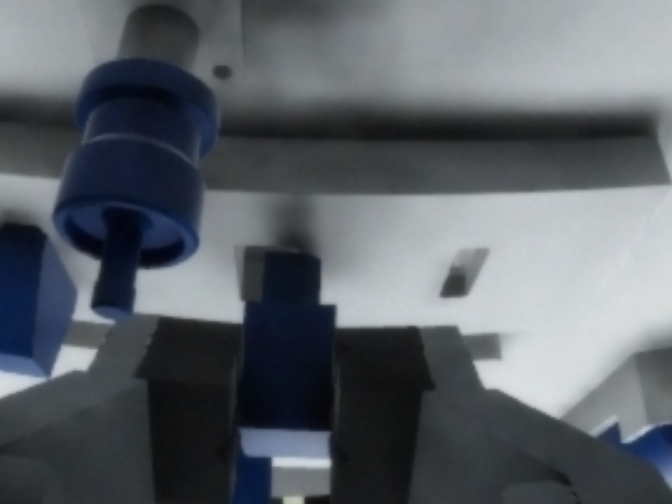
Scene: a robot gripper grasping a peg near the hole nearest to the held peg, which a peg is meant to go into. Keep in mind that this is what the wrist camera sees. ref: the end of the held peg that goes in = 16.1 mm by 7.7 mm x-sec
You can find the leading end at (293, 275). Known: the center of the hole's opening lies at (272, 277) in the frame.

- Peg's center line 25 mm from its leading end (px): (285, 442)
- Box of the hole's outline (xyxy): [234, 246, 308, 303]
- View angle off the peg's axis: 66 degrees
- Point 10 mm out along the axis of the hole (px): (269, 338)
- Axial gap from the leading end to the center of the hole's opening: 1.1 mm
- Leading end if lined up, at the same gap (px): (272, 283)
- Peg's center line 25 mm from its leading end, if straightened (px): (288, 441)
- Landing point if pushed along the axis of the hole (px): (293, 269)

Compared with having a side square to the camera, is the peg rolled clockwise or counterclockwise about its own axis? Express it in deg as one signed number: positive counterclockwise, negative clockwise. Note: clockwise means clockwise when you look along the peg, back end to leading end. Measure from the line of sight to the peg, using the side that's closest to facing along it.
1

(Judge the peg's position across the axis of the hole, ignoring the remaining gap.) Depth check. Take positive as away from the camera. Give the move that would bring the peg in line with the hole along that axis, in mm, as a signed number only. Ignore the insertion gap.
+3.1

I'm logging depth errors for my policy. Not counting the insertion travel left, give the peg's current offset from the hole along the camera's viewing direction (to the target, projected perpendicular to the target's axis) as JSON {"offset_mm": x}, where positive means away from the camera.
{"offset_mm": -3.1}

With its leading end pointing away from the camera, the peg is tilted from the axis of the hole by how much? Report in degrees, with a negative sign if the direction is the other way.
-2
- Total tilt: 2 degrees
